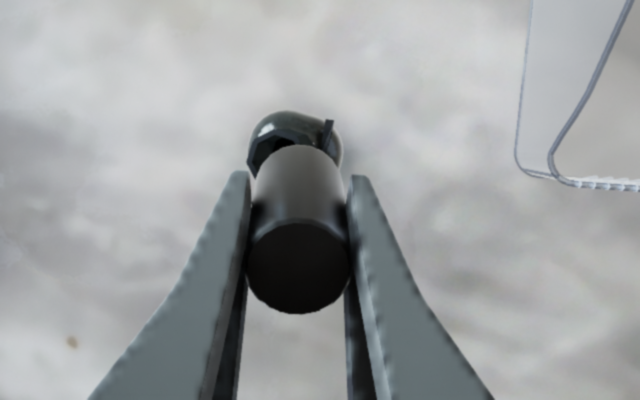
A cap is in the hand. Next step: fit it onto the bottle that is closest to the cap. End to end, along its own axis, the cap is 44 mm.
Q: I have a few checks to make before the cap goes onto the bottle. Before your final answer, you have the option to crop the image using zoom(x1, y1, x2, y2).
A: zoom(150, 60, 400, 310)
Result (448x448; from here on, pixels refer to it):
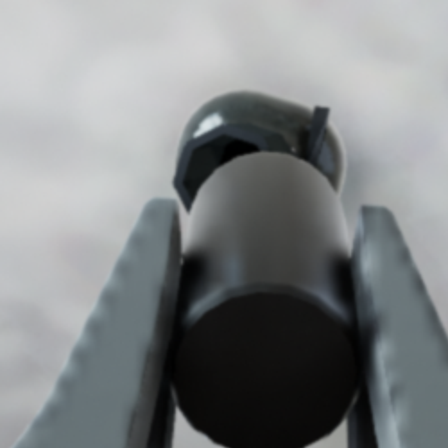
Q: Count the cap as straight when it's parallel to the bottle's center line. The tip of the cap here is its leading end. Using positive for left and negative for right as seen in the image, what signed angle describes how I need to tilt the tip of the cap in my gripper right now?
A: -4°
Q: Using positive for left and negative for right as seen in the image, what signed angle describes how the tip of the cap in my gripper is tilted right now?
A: 4°
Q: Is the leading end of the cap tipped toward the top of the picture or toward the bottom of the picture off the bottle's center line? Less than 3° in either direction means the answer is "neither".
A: up
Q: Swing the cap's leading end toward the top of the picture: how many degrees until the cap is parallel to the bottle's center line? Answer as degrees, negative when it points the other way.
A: -14
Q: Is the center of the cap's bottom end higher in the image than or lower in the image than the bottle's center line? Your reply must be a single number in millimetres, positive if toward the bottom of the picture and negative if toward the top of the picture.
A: 6
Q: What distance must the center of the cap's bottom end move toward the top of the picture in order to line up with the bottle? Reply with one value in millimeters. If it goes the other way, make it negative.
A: 6
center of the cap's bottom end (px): (267, 226)
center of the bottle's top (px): (227, 179)
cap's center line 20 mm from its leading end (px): (266, 281)
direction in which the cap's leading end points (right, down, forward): [-0.03, -0.34, 0.94]
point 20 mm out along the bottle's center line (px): (208, 186)
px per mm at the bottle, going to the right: 6.9
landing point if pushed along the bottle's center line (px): (274, 218)
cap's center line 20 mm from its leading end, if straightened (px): (252, 241)
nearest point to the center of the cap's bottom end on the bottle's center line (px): (215, 183)
